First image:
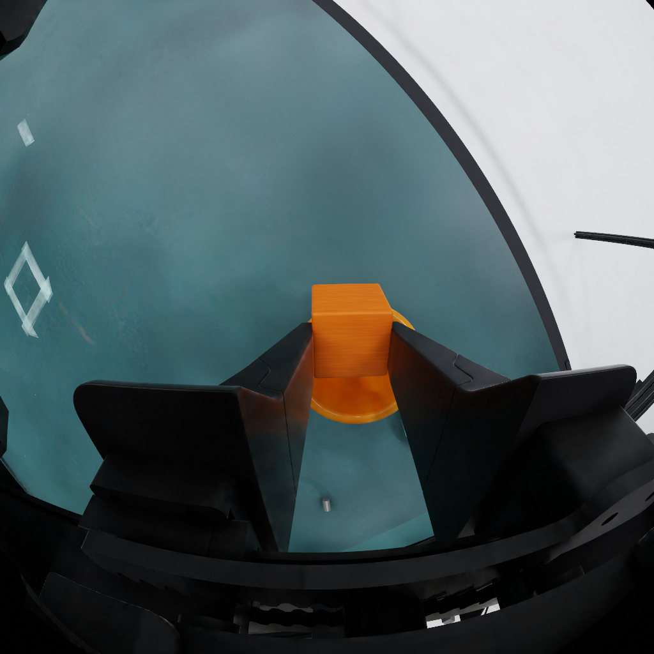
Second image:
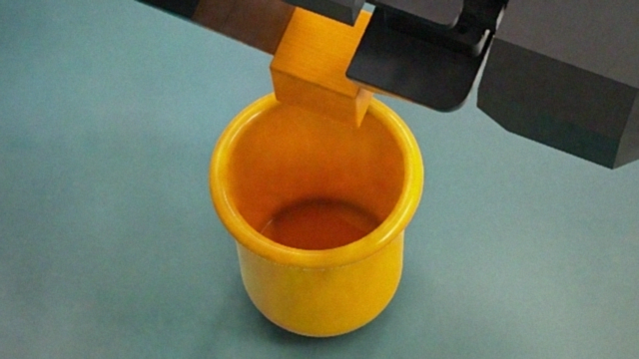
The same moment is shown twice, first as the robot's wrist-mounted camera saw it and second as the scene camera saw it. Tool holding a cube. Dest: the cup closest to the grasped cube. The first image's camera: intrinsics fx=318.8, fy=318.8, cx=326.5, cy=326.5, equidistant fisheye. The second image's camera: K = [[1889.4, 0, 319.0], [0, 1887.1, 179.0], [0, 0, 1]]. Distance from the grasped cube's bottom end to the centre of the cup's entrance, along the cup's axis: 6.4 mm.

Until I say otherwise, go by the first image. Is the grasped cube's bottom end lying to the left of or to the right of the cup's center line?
left
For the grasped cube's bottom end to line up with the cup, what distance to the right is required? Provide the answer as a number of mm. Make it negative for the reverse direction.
2.2
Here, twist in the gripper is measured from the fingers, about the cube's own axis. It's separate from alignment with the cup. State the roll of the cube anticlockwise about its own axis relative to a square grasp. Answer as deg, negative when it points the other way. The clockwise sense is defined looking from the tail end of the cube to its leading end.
0
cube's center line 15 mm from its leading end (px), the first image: (349, 332)
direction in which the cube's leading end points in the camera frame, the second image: [0.05, 0.32, 0.95]
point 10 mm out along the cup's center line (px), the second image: (314, 151)
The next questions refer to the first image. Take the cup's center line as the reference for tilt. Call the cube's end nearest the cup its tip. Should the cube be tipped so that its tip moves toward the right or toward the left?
Its tip should move toward the right.
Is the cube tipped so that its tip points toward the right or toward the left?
Its tip points toward the left.
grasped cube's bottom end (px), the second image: (332, 77)
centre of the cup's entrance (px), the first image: (358, 369)
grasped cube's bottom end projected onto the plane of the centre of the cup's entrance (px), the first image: (345, 309)
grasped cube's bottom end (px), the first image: (345, 313)
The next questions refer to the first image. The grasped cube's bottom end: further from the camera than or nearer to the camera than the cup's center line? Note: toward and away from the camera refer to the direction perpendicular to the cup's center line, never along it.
nearer
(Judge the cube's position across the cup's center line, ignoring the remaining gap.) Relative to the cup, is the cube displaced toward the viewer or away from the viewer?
Toward the viewer
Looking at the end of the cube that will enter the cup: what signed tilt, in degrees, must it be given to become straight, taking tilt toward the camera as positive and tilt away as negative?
-12°
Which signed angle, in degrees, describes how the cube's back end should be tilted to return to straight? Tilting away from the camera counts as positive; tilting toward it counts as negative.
-12°
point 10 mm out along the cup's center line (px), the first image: (359, 379)
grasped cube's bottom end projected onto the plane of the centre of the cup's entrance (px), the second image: (333, 89)
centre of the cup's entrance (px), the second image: (315, 170)
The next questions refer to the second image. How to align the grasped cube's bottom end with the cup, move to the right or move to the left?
left
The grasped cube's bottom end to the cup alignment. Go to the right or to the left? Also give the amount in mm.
6.3 mm left
